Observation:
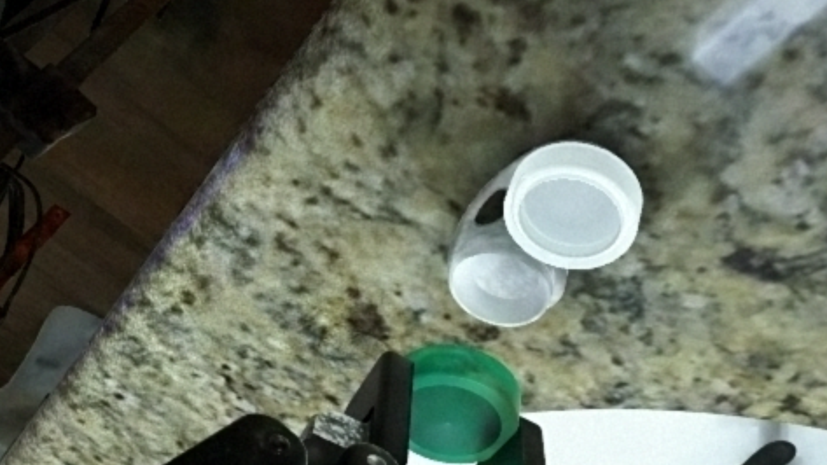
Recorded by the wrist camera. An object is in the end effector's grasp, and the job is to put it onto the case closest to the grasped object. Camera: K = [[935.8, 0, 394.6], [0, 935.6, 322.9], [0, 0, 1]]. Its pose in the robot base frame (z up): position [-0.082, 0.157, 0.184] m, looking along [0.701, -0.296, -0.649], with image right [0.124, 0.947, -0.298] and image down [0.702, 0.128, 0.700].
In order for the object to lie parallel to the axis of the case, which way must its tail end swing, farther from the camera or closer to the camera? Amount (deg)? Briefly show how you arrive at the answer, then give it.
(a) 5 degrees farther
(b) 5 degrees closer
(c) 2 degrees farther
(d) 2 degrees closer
If it were straight, the object would be seen about 52° from end-on
It's seen about 47° from end-on
Its tail end leans 52 - 47 = 5° closer to the camera, so its leading end points farther from the camera
Answer: a

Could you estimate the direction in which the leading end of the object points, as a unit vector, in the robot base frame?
[0.05, -0.14, -0.99]

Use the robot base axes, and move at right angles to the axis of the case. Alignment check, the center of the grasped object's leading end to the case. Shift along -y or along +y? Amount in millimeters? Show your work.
Move right ≈ 2.2 mm, along [0.28, 0.96, 0.00]
Move farther from the camera ≈ 1.6 mm, along [0.96, -0.28, 0.00]
y: 2.2 × 0.96 + 1.6 × -0.28 = 1.7 mm
Answer: +y, 1.7 mm

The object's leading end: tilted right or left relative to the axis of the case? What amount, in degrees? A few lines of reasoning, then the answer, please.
Leading end at (453, 392)
10 mm back along its center line: (448, 424)
If it were straight, that would be at (442, 425)
The difference has a component of 5.2 px right
At about 4.51 px/mm, that's 5.2 / 4.51 = 1.2 mm
Its tail end leans asin(1.2 / 10) = 7° that way, so its leading end points left
Answer: left, 7 degrees

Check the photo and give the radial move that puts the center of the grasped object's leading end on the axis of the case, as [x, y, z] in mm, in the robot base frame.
[2.2, 1.7, 0.0]

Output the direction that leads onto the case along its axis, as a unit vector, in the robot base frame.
[0.00, 0.00, -1.00]

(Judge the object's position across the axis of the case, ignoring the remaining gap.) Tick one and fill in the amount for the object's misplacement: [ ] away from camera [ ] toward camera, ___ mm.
Toward camera, 1.6 mm

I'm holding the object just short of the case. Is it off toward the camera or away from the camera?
It's off toward the camera.

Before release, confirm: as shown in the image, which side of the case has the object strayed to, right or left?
Left
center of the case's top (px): (498, 289)
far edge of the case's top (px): (486, 323)
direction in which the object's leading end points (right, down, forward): [0.17, -0.67, 0.72]
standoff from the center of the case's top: 37.4 mm
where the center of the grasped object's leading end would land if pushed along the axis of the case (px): (491, 282)
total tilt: 8 degrees
